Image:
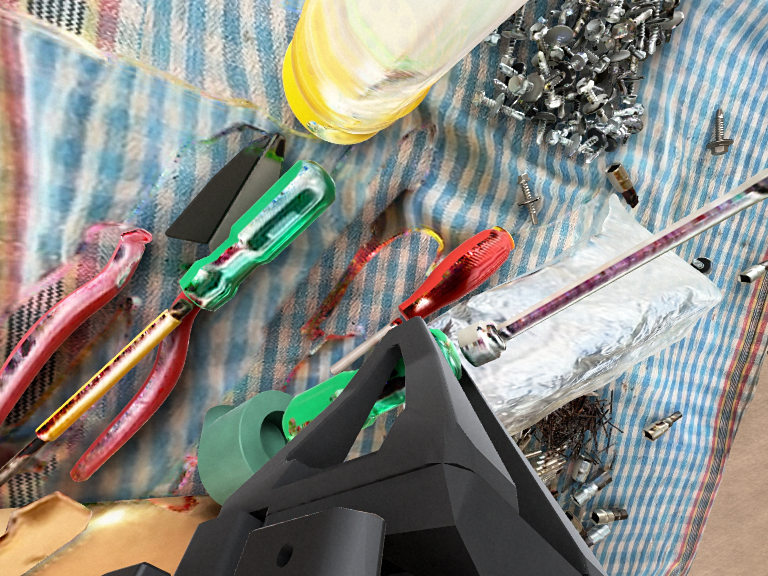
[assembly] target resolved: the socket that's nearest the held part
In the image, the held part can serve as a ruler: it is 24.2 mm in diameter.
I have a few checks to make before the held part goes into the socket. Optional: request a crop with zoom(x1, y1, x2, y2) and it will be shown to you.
zoom(140, 306, 410, 576)
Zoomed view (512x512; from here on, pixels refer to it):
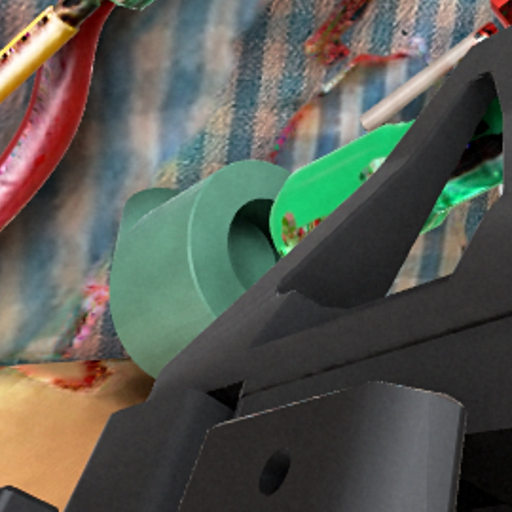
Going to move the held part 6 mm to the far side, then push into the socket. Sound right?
Yes. It's already straight, so go ahead.
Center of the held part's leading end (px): (299, 231)
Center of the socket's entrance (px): (270, 249)
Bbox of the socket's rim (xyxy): [227, 198, 310, 303]
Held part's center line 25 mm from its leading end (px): (378, 190)
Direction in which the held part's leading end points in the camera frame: [-0.75, 0.50, 0.43]
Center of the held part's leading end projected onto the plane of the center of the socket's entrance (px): (253, 255)
